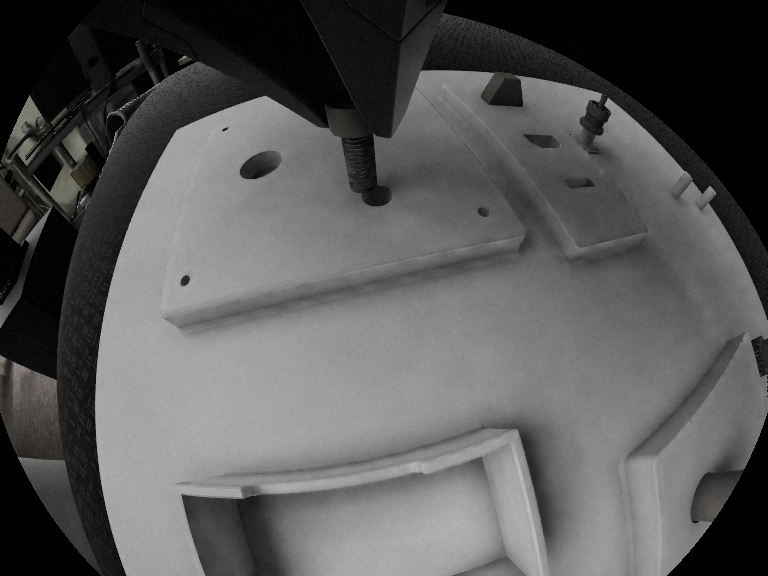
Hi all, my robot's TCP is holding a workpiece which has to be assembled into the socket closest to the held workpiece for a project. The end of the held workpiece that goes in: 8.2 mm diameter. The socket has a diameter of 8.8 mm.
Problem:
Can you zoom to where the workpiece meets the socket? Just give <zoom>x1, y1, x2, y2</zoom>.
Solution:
<zoom>300, 60, 480, 240</zoom>
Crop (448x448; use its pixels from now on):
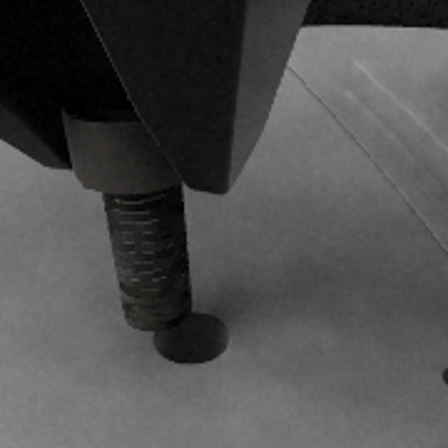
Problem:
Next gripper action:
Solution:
Move the workpiece 4 mm right and 3 mm towards the camera. Then push it straight in.
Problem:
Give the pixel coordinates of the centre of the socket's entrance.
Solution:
(191, 336)
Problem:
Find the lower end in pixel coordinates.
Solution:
(157, 308)
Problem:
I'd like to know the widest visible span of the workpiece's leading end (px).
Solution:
69 px
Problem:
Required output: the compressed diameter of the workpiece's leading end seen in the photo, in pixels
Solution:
45 px
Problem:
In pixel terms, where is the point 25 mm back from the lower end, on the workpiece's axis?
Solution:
(133, 122)
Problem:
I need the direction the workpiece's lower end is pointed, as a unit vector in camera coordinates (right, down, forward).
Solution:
[0.04, 0.44, 0.89]
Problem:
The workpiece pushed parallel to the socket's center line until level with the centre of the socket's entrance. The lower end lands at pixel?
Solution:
(159, 324)
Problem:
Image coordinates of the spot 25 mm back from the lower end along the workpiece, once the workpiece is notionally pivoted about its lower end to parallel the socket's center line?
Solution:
(138, 120)
